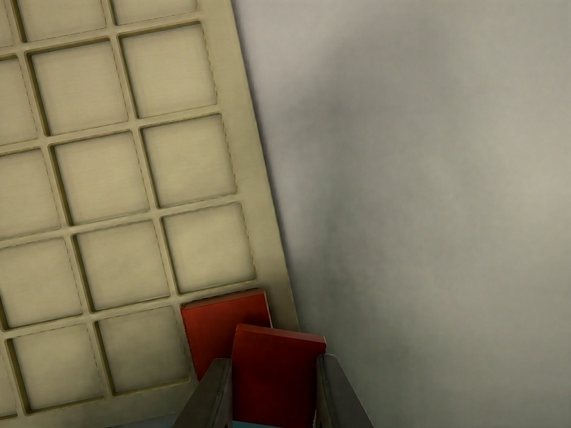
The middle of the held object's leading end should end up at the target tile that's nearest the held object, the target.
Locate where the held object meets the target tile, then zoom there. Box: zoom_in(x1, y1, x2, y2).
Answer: zoom_in(170, 98, 500, 428)
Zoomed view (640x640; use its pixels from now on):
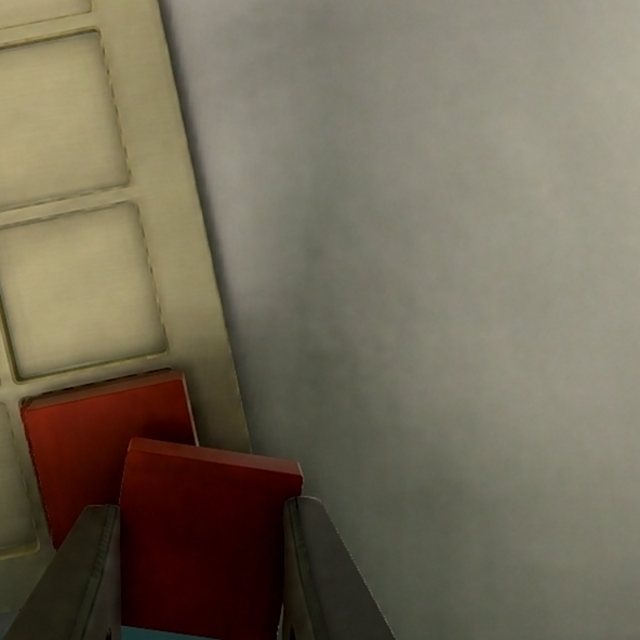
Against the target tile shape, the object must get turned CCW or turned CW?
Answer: CCW
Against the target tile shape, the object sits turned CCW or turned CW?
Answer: CW
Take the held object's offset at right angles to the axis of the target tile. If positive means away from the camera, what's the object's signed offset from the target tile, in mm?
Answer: +4.5 mm
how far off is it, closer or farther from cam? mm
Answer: farther, 4.5 mm
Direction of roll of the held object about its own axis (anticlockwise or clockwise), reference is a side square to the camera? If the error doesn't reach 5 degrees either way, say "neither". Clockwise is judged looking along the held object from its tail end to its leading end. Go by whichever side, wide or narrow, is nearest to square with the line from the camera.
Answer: Clockwise
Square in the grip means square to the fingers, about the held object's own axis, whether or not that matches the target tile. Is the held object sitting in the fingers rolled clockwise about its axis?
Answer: Yes
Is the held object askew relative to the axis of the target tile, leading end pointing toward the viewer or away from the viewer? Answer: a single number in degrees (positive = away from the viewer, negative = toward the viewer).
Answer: +1
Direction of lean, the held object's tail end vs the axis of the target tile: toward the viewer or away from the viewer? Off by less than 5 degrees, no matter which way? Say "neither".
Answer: neither
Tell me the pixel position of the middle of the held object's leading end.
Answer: [202, 530]
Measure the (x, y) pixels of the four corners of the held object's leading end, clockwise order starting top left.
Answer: [131, 435], [299, 460], [271, 624], [105, 600]
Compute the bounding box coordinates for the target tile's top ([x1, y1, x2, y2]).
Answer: [22, 377, 215, 565]
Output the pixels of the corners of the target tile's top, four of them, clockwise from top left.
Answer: [22, 411], [182, 377], [215, 531], [57, 565]
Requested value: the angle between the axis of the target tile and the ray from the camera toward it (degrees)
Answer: 25 degrees
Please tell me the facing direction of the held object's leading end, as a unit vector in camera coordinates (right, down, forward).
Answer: [-0.02, -0.04, 1.00]
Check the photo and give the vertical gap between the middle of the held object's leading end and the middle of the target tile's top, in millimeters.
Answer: 6.5 mm
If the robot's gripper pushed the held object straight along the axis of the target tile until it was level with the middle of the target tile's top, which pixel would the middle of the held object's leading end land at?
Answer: [202, 509]
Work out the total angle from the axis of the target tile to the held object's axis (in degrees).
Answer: 1 degree
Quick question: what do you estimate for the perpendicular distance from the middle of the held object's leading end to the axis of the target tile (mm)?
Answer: 14.3 mm
